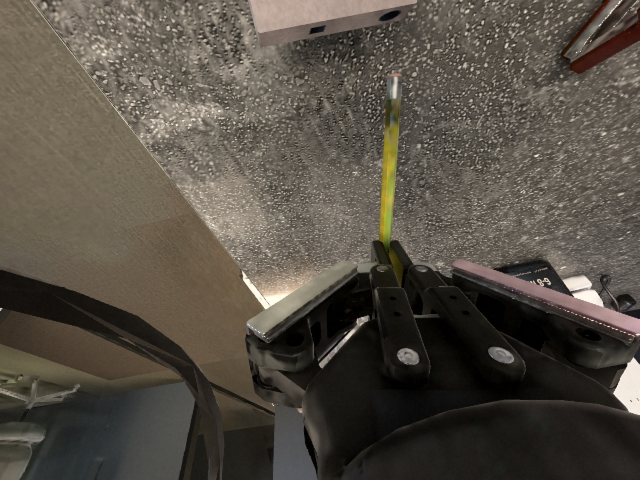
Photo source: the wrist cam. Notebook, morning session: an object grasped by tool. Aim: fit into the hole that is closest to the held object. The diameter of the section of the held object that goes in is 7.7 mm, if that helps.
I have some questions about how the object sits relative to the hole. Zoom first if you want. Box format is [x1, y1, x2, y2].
[300, 0, 480, 180]
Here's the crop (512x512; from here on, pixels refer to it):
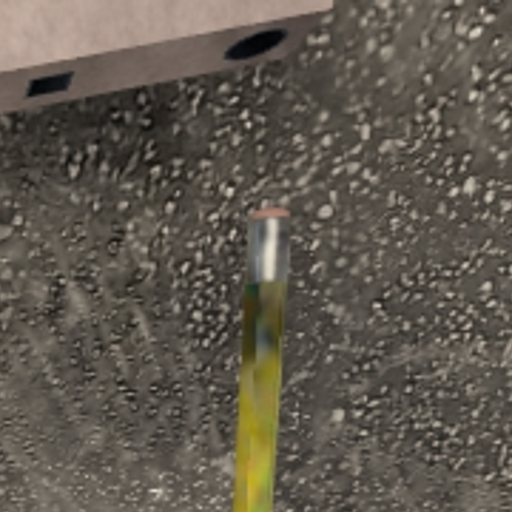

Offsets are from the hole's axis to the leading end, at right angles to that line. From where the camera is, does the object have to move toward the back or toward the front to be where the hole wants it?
front

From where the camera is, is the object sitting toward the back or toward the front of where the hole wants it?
back

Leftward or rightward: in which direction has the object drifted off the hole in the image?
Leftward

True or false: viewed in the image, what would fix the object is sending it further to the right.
True

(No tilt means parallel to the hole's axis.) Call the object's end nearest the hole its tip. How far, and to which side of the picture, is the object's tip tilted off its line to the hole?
10° to the right

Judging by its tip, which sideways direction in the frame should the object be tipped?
Left
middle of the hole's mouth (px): (255, 45)
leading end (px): (268, 210)
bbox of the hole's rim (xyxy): [227, 30, 283, 58]
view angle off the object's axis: 81°
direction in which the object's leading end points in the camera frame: [-0.04, -0.92, -0.38]

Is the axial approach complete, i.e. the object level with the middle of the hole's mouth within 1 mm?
no
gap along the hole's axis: 22.7 mm
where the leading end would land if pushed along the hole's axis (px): (252, 56)
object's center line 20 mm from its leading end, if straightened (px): (281, 332)
